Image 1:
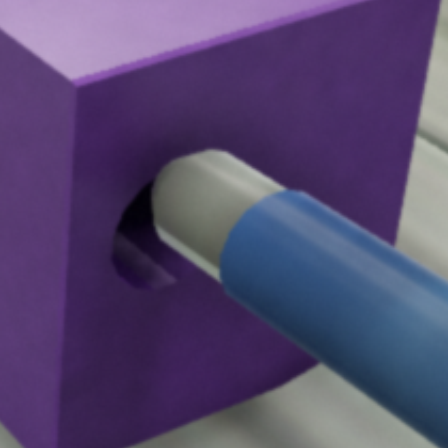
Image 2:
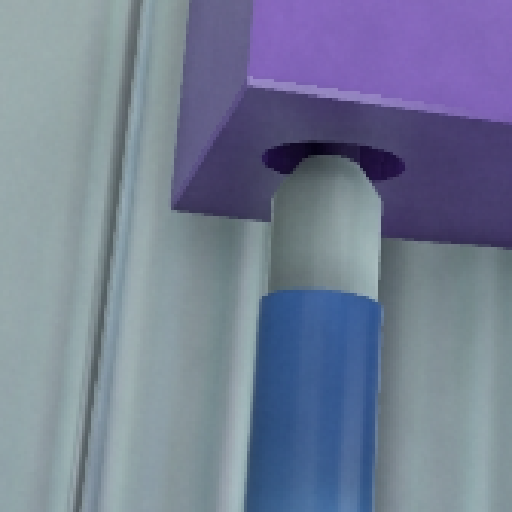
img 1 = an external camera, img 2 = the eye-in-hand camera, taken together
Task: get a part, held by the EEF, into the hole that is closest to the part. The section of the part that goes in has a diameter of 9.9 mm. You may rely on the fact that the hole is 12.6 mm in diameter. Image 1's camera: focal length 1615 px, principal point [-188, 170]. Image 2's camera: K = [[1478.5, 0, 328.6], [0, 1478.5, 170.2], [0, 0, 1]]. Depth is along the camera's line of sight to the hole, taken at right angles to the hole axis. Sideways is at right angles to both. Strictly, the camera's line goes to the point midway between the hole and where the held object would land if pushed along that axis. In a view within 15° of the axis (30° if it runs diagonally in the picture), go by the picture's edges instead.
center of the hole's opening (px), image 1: [172, 227]
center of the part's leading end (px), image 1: [176, 185]
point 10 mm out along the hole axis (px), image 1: [246, 286]
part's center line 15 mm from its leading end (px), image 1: [297, 265]
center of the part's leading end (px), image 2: [329, 166]
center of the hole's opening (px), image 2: [333, 163]
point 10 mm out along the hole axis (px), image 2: [326, 274]
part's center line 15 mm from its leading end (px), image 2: [318, 341]
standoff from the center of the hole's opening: 2.1 mm
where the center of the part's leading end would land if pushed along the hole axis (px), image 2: [331, 141]
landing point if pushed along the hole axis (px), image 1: [160, 173]

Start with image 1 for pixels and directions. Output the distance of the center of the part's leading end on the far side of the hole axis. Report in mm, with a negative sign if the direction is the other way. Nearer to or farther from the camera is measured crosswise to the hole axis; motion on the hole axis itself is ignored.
-5.6

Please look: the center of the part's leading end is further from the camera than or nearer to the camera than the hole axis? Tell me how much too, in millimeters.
5.6 mm nearer

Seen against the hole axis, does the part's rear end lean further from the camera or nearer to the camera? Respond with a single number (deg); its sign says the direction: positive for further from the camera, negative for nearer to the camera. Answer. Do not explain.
-3

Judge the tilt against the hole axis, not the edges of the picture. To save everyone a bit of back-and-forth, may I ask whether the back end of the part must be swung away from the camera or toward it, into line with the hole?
Away

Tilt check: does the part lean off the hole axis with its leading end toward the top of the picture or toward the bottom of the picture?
down

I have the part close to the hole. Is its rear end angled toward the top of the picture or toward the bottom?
Top

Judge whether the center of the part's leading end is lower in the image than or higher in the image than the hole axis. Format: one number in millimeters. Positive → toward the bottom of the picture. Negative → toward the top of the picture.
-3.1

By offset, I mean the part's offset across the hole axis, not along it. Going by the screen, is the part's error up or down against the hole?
The error is up on the screen.
